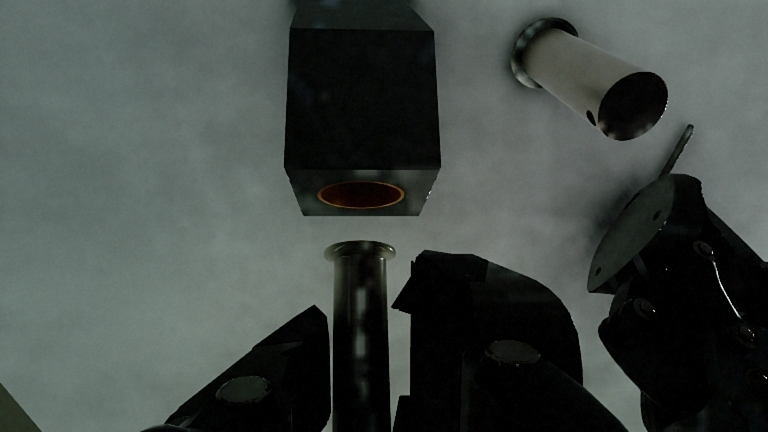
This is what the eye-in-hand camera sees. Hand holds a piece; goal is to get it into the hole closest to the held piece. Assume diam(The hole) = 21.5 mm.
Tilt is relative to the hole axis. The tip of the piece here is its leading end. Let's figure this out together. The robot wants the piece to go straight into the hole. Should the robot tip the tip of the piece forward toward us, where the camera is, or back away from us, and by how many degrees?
Forward toward us, 3.5 degrees.
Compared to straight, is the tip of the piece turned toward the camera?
No
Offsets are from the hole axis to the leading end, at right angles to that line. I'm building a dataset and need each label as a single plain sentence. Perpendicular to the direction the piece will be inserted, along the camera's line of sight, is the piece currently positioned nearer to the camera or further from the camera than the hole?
It is positioned further from the camera.
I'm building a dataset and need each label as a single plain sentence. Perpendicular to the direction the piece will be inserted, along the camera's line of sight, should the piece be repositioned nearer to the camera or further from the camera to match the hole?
It should be repositioned nearer to the camera.
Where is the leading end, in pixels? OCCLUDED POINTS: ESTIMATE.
x=359, y=249
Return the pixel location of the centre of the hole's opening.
x=361, y=195
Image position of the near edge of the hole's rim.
x=361, y=182
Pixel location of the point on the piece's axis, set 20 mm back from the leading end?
x=360, y=326
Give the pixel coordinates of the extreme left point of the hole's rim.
x=320, y=195
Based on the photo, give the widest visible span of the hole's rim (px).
80
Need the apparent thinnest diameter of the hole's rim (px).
25
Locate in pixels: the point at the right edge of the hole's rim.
x=400, y=195
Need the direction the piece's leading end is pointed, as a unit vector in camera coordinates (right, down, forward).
[-0.03, -0.94, 0.33]
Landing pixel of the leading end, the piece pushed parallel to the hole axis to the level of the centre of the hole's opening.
x=359, y=197
